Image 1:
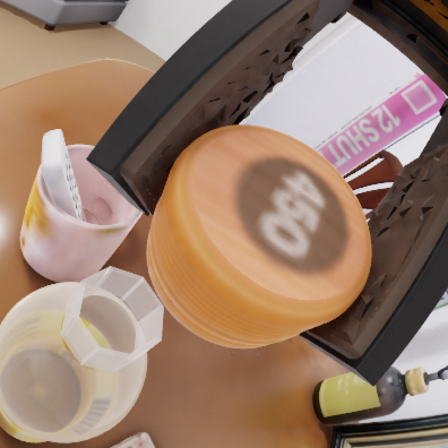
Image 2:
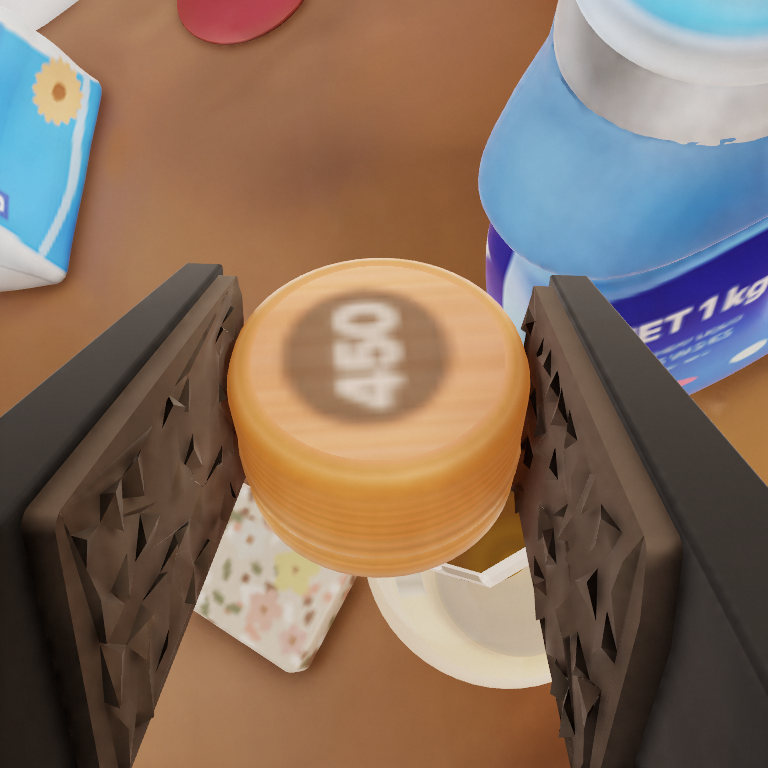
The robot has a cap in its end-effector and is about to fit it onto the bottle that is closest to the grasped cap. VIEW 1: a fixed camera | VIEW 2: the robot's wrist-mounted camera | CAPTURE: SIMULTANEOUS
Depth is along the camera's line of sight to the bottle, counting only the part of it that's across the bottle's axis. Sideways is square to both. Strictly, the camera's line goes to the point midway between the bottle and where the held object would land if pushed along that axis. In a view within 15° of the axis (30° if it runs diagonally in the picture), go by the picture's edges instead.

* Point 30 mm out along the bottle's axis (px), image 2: (444, 462)
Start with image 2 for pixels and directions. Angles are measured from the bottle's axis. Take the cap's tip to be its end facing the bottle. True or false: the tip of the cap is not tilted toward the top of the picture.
True
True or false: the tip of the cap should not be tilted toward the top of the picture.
False
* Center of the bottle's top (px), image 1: (121, 311)
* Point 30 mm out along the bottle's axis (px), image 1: (184, 254)
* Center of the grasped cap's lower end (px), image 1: (236, 259)
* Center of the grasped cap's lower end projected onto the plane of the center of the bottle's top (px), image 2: (431, 504)
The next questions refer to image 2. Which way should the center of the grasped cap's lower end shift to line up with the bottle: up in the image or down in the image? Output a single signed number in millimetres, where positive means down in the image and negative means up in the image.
0
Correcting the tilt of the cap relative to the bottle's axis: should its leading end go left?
No
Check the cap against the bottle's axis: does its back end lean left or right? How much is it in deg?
Right, 11°
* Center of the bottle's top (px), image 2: (470, 500)
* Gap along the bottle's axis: 38 mm
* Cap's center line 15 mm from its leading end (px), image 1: (276, 218)
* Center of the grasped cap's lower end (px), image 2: (381, 454)
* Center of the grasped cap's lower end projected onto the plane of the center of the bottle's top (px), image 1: (141, 326)
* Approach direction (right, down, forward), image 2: [0.22, 0.31, 0.92]
